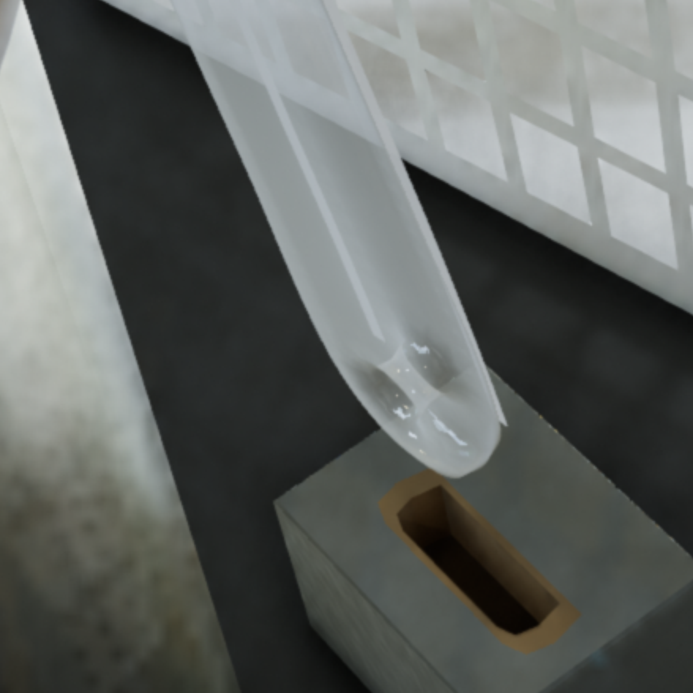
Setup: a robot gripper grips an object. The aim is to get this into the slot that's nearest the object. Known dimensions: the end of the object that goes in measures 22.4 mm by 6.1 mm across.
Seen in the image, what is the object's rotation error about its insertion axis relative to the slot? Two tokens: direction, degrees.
anticlockwise 6
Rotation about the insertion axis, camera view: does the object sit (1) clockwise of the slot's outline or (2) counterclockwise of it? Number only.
2
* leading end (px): x=438, y=452
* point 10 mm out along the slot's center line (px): x=463, y=508
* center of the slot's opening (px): x=474, y=560
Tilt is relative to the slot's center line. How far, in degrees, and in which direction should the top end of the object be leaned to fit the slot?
7° to the right
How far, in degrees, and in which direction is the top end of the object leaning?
7° to the left
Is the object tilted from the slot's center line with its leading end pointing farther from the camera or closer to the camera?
closer
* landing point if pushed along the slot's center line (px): x=463, y=571
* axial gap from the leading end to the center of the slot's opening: 22.4 mm
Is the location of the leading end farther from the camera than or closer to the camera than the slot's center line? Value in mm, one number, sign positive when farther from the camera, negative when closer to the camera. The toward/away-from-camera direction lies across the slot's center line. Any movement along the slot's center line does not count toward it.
-1.3
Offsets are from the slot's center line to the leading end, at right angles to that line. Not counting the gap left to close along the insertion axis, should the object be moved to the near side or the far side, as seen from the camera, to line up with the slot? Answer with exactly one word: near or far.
far
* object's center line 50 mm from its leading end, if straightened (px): x=368, y=122
